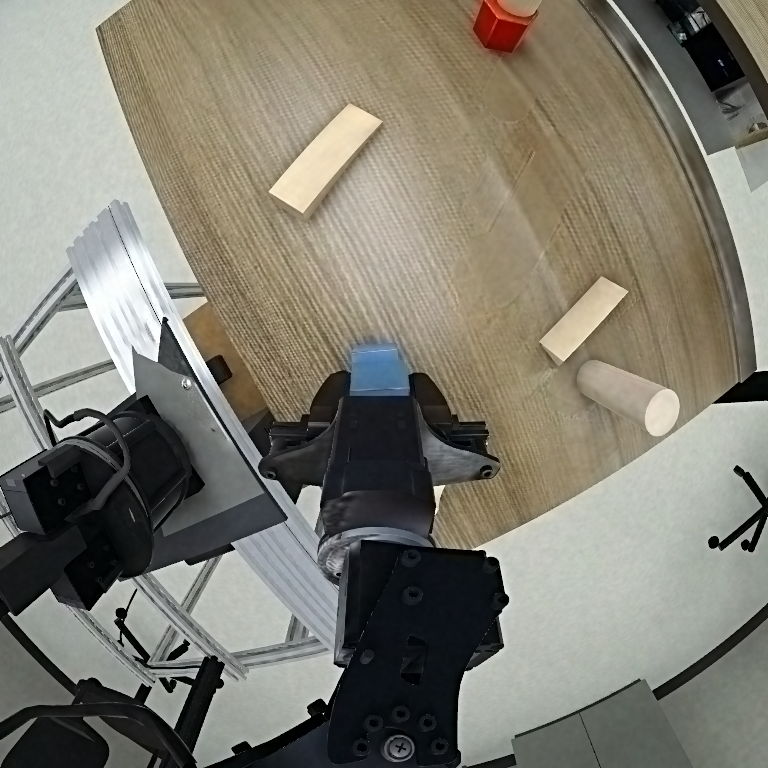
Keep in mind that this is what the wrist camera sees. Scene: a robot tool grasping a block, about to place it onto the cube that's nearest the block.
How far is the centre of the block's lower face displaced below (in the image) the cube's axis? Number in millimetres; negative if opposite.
+0.5

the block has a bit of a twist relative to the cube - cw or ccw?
cw

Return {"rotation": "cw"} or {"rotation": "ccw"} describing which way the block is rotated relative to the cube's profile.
{"rotation": "cw"}

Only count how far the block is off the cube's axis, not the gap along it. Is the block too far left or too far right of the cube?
right

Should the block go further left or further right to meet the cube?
left

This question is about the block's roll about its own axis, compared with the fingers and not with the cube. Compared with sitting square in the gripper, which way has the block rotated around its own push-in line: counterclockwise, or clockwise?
It has rotated counterclockwise, by 3 degrees.

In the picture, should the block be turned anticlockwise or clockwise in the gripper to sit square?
clockwise

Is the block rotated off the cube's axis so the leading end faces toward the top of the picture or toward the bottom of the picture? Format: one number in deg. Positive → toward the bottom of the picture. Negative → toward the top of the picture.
-17

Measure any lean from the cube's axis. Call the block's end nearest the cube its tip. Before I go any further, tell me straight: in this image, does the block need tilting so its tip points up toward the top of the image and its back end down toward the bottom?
No

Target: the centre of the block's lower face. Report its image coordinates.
(380, 383)

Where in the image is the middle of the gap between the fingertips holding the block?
(379, 389)

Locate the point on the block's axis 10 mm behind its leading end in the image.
(380, 392)

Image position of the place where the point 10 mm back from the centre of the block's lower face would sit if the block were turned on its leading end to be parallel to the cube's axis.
(380, 387)

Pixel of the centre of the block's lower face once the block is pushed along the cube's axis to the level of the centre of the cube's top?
(380, 374)

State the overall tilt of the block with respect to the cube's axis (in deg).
17
